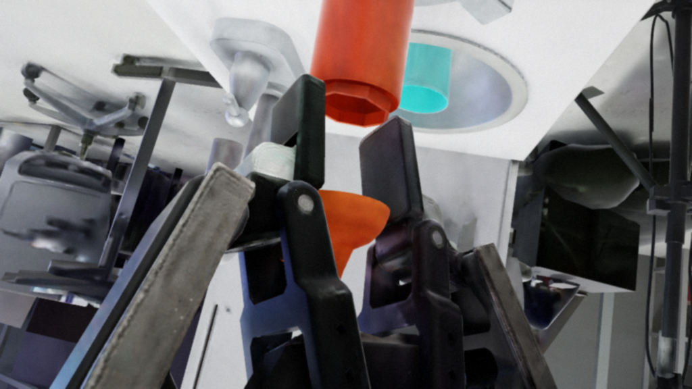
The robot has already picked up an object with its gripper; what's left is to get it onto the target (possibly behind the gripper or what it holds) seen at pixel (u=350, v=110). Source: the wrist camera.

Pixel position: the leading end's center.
x=334, y=205
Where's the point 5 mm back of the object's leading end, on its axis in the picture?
x=332, y=221
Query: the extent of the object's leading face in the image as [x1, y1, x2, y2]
[277, 186, 389, 220]
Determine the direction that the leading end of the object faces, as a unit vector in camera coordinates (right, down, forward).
[0.11, -0.95, 0.31]
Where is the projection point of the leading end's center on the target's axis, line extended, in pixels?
x=328, y=210
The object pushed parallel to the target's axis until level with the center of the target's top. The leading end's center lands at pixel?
x=357, y=97
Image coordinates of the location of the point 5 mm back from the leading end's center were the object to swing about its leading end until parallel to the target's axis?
x=330, y=221
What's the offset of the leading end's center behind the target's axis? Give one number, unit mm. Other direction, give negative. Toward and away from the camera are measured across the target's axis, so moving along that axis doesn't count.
-13
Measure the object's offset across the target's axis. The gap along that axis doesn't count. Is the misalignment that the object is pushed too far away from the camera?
No
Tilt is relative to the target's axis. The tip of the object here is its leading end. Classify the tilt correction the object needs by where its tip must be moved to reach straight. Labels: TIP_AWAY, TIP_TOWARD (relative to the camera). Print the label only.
TIP_TOWARD
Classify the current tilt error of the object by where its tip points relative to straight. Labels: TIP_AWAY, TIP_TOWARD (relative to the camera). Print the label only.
TIP_AWAY
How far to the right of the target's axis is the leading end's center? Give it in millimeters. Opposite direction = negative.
+1
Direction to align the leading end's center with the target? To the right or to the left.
left
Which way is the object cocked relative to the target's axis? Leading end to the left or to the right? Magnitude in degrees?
5° left
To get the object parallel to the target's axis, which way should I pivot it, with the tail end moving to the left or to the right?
left
